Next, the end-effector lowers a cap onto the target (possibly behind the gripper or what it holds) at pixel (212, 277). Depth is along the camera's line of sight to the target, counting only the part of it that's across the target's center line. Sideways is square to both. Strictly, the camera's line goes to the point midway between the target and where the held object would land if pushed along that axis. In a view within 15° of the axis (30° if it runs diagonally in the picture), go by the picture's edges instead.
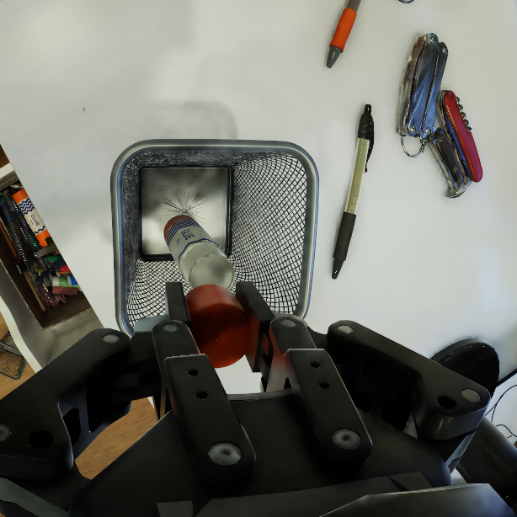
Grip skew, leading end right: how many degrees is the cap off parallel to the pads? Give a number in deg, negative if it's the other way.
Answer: 0
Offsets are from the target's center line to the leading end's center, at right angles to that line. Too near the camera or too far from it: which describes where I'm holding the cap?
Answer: Too far from it.
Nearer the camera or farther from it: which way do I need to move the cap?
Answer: Nearer the camera.
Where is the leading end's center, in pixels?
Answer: (208, 314)
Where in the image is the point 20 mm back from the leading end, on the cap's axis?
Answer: (217, 333)
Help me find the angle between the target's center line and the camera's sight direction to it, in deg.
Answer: 23°
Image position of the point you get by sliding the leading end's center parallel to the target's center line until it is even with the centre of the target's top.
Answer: (196, 290)
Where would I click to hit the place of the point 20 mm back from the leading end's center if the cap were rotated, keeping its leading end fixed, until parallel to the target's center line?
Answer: (219, 335)
